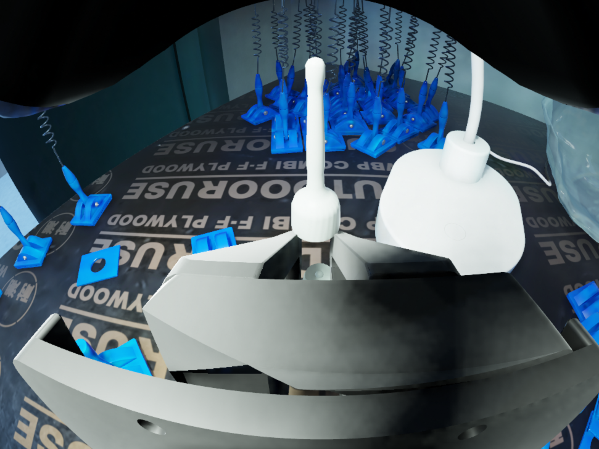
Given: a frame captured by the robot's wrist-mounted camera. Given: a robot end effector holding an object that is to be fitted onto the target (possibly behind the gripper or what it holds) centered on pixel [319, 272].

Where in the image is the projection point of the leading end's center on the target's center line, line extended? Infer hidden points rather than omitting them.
(320, 220)

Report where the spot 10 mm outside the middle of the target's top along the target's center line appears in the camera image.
(319, 259)

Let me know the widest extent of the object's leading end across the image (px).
49 px

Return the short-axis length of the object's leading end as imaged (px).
35 px

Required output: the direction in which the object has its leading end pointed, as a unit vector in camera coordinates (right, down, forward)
[0.01, 0.74, 0.68]

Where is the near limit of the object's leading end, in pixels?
(315, 242)

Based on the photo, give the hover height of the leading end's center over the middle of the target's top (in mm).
33.7 mm

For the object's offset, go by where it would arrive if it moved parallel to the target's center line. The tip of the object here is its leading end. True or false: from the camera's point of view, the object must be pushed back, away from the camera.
True

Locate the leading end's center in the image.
(315, 224)

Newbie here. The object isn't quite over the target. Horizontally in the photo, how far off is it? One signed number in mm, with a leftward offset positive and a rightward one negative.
+1.7 mm

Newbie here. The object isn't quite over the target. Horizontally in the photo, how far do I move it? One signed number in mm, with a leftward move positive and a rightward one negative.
-1.7 mm
